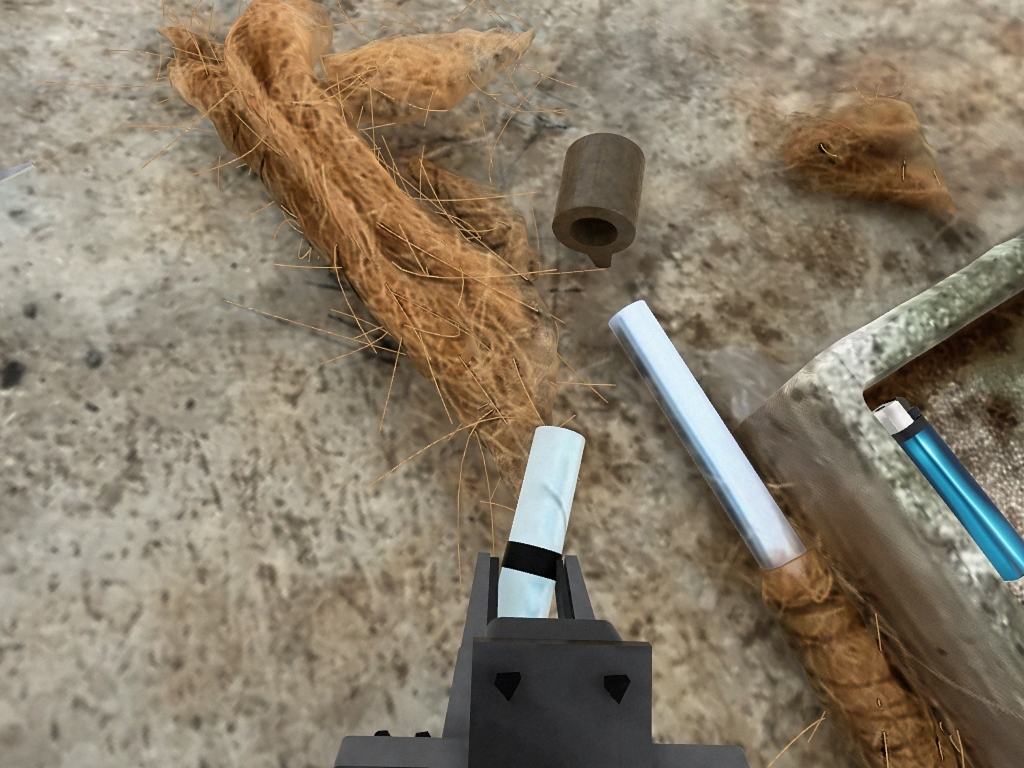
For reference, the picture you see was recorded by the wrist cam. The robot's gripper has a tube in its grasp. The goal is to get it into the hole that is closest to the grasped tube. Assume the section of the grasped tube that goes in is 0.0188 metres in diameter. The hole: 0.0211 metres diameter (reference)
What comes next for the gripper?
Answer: Tilt the tube's back end 3 degrees to the right and 3 degrees further from the camera, pivoting on its leading end. Move the tube 3.9 mm further from the camera. Then push it straight in.

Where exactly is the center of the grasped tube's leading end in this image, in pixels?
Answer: (560, 434)

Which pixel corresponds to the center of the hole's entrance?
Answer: (593, 232)

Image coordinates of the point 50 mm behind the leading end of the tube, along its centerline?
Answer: (529, 571)

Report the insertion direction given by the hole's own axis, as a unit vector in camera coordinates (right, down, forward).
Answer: [0.18, -0.94, 0.30]

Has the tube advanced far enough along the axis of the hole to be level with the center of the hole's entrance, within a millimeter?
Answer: no

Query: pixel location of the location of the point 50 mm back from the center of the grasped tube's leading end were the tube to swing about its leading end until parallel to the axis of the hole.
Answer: (537, 573)

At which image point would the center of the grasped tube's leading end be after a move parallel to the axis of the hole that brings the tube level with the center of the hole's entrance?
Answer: (594, 227)

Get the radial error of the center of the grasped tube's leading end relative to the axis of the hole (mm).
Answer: 3.9 mm
